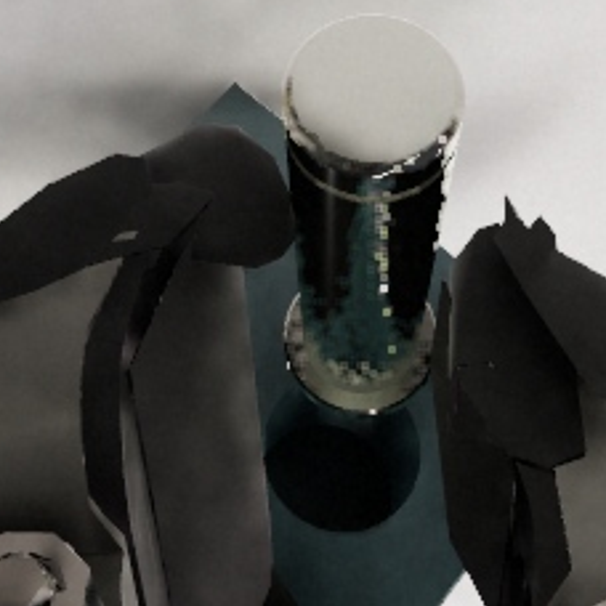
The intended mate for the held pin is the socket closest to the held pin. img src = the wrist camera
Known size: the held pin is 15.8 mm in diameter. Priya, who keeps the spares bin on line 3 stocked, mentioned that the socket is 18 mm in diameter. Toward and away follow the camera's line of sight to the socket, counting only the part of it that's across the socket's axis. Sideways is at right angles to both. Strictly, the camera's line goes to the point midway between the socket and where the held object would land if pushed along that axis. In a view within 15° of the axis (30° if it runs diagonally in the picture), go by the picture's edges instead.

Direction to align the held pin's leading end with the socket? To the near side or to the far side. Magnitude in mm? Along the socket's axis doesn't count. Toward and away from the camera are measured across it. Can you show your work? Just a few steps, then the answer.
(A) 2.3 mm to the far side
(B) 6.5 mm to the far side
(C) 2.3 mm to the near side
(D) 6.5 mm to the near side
Leading end at [360, 343], socket at [341, 449]
Gap along the axis ≈ 17.2 mm
Pushed straight in, it lands at [343, 388]
Its miss has a component of 56.2 px to the far side
Scale that way ≈ 8.62 px/mm
Offset = 56.2 / 8.62 = 6.5 mm
Final answer: D
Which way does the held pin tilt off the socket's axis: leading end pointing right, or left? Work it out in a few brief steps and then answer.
Leading end at [360, 343]
50 mm back along its center line: [371, 142]
If it were straight, that would be at [440, 128]
The difference has a component of 58.8 px left
At about 14.38 px/mm, that's 58.8 / 14.38 = 4.1 mm
Its back end leans asin(4.1 / 50) = 5° that way, so its leading end points right
Final answer: right
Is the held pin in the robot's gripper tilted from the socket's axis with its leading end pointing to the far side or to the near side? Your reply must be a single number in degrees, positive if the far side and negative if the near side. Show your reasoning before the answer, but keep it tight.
If it were straight, the held pin would be seen about 19° from end-on
It's seen about 16° from end-on
Its back end leans 19 - 16 = 3° to the near side, so its leading end points to the far side
Final answer: 3
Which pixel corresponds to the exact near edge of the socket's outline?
[311, 525]
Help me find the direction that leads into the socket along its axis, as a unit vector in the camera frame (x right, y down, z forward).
[-0.07, 0.49, 0.87]
